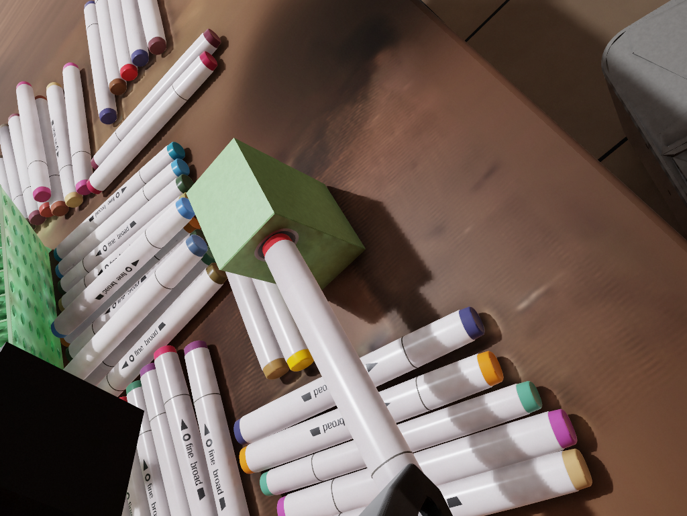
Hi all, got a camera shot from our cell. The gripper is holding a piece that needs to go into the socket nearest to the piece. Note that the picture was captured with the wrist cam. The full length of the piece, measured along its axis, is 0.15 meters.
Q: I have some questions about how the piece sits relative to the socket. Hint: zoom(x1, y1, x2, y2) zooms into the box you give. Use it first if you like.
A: zoom(170, 160, 350, 340)
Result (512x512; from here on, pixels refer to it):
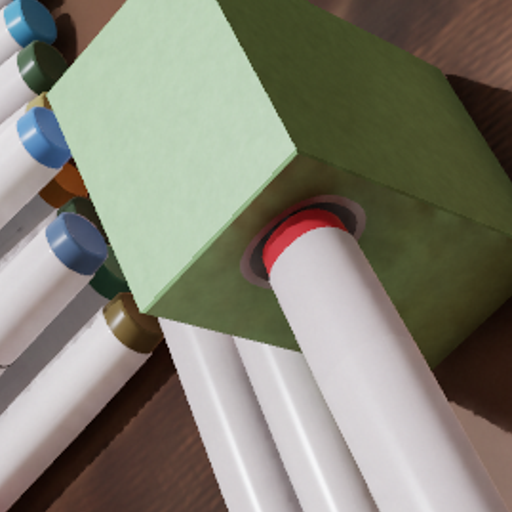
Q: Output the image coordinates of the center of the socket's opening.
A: [303, 243]
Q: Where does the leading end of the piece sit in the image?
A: [300, 239]
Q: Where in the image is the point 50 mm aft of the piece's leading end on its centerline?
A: [422, 469]
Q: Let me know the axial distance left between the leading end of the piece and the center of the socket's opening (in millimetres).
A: 2 mm
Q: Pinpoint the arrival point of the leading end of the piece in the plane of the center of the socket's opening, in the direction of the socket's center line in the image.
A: [296, 231]
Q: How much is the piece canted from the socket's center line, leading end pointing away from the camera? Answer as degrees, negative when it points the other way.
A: 5
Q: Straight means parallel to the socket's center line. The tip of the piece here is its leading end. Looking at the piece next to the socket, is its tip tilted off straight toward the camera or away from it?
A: Its tip is tilted off away from the camera.
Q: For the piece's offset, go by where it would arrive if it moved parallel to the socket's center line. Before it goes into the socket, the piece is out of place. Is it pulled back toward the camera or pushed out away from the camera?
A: Pulled back
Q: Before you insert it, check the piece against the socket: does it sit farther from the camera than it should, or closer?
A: Closer
